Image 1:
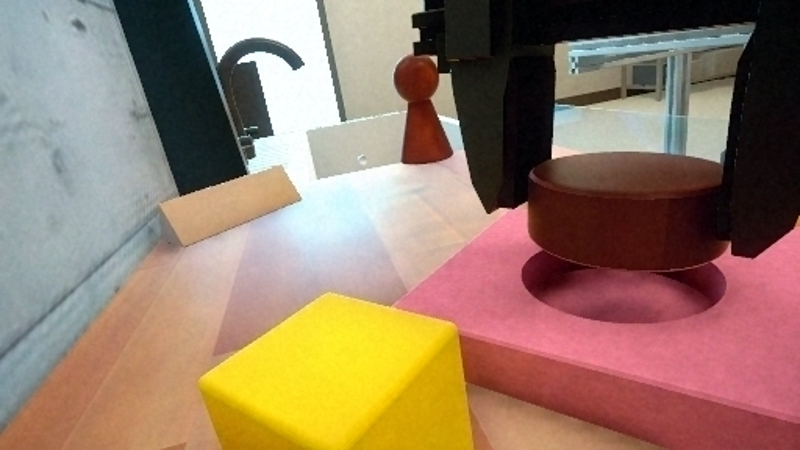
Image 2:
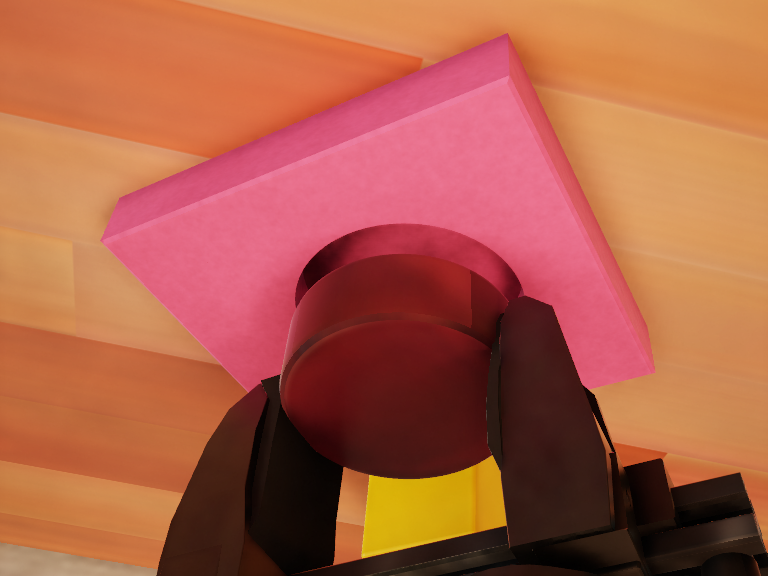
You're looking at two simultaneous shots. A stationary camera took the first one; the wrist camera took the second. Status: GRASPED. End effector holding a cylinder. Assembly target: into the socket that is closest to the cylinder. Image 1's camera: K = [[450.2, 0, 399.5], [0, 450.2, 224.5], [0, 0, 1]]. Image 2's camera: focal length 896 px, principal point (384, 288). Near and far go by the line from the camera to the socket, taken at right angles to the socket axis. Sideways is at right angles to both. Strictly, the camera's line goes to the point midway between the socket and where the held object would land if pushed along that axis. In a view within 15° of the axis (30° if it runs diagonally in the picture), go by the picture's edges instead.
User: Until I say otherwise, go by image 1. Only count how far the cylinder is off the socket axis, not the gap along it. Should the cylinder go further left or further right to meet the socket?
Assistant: left

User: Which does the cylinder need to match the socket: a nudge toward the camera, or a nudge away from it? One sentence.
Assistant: It needs a nudge toward the camera.

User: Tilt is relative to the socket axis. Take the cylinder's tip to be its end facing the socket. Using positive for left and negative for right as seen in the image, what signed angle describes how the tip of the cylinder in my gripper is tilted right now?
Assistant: 4°

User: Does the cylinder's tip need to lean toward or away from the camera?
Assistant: It needs to lean away from the camera.

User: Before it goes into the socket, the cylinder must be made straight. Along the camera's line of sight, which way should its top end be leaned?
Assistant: Toward the camera
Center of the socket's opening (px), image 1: (614, 272)
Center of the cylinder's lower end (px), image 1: (619, 236)
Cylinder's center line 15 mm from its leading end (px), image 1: (624, 175)
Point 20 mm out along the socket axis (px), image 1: (615, 194)
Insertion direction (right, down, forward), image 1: [0.16, 0.93, 0.34]
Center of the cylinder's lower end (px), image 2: (405, 338)
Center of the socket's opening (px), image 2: (409, 310)
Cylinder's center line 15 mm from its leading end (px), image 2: (402, 400)
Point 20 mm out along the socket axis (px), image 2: (403, 393)
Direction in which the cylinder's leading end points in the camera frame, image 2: [0.05, -0.66, 0.75]
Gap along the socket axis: 8.8 mm
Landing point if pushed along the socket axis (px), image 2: (408, 304)
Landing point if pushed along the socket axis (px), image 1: (619, 269)
